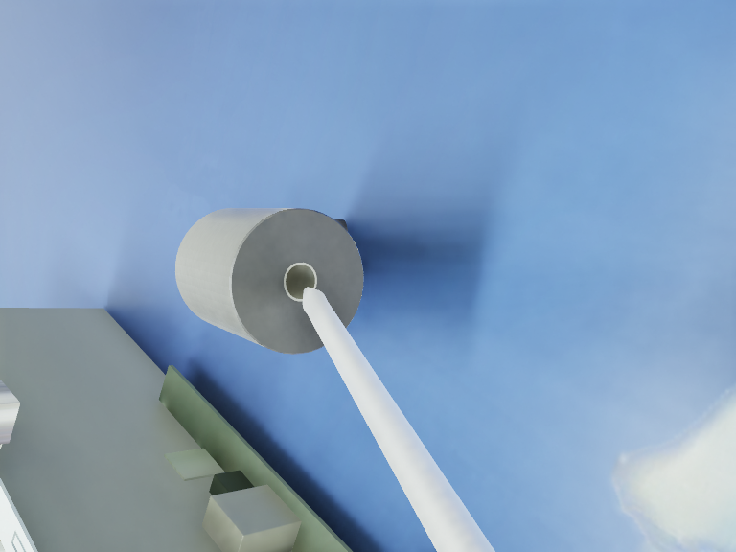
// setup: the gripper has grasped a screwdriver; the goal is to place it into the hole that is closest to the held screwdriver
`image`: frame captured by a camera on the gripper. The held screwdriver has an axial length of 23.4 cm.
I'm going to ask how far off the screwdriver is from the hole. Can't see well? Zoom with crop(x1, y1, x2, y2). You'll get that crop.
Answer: crop(270, 250, 400, 380)
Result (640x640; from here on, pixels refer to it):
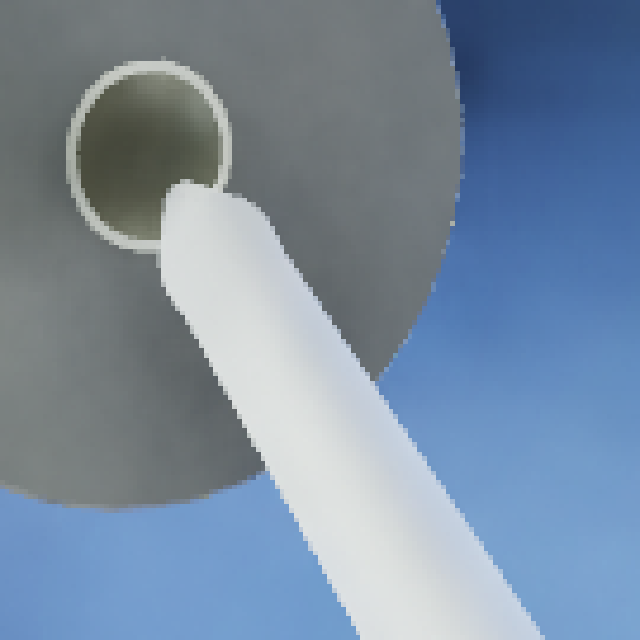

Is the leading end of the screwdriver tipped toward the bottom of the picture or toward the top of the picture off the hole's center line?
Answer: up

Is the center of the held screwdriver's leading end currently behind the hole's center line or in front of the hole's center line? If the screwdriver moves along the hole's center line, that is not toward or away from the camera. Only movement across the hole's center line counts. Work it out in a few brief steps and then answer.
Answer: Leading end at (184, 201), hole at (149, 156)
Gap along the axis ≈ 2.4 mm
Pushed straight in, it lands at (164, 196)
Its miss has a component of 23.5 px away from the viewer
Scale that way ≈ 18.25 px/mm
Offset = 23.5 / 18.25 = 1.3 mm
=> behind

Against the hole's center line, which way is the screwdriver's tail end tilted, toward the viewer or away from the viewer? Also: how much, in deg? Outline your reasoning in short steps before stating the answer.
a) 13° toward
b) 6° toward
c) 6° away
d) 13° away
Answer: Leading end at (184, 201)
30 mm back along its center line: (286, 391)
If it were straight, that would be at (478, 268)
The difference has a component of 142.8 px toward the viewer
At about 20.75 px/mm, that's 142.8 / 20.75 = 6.9 mm
Its tail end leans asin(6.9 / 30) = 13° that way, so its leading end points away from the viewer
=> a

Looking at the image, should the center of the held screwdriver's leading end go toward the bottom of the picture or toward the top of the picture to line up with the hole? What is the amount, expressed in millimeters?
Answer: 1.8 mm up

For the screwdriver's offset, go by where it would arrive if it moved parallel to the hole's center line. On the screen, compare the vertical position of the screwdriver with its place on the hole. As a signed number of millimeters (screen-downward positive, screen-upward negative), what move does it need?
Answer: -1.8 mm
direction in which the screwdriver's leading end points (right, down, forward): [-0.22, -0.25, 0.94]
